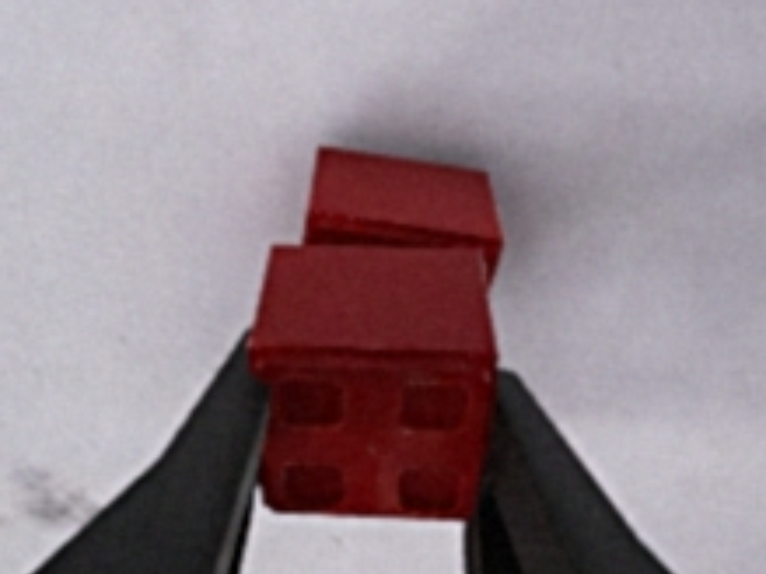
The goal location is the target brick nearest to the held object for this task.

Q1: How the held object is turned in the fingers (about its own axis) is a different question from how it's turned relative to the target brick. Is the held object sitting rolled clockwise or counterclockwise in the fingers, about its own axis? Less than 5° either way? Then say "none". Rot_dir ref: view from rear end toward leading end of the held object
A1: Counterclockwise

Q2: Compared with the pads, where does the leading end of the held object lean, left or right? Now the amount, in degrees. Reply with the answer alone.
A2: 1° left

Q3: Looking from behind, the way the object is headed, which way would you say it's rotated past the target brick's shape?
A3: Counterclockwise.

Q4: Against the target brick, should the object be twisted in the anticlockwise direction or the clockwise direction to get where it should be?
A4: clockwise

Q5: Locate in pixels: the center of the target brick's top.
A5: (389, 310)

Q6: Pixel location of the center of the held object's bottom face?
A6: (373, 325)

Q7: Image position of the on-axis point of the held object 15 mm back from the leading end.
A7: (372, 409)

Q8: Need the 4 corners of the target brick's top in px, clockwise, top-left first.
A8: (312, 224), (498, 253), (458, 387), (290, 362)

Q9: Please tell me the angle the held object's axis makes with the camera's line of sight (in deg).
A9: 45

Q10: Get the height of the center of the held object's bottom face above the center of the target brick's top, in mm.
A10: 3.4

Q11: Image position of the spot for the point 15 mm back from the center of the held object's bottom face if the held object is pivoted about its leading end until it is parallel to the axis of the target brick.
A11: (372, 408)
